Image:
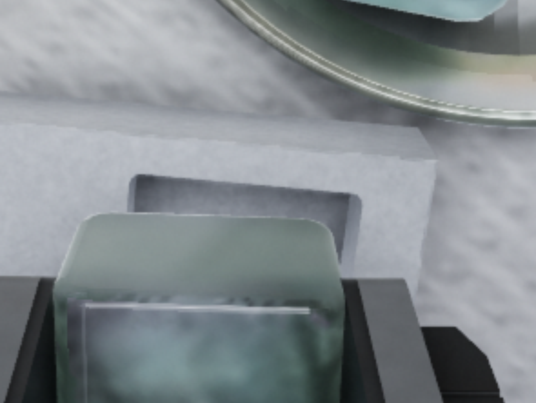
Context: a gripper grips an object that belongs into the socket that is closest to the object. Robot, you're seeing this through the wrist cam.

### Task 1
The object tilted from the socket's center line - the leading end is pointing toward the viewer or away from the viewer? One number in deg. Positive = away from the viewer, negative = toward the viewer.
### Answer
-1
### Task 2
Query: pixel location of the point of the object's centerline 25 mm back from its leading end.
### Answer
(195, 377)
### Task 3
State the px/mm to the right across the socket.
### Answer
6.3
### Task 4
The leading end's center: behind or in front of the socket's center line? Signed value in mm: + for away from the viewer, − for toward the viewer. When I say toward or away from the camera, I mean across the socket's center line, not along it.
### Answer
-10
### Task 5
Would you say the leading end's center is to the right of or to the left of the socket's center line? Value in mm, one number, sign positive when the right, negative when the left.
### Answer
-5
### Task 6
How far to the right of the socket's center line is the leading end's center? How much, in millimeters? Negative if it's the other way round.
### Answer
-5
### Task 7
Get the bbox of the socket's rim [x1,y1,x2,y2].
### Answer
[120, 172, 364, 334]
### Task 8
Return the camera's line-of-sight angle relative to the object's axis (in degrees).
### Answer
24°
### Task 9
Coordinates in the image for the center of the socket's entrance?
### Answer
(238, 255)
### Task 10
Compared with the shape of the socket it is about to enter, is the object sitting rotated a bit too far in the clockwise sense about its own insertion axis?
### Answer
No
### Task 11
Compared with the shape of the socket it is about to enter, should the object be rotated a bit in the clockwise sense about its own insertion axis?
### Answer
Yes
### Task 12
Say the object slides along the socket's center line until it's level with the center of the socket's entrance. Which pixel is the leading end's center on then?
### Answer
(210, 192)
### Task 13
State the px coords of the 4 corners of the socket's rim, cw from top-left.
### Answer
(129, 172), (364, 194), (344, 334), (120, 312)
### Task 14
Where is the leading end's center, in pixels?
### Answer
(203, 279)
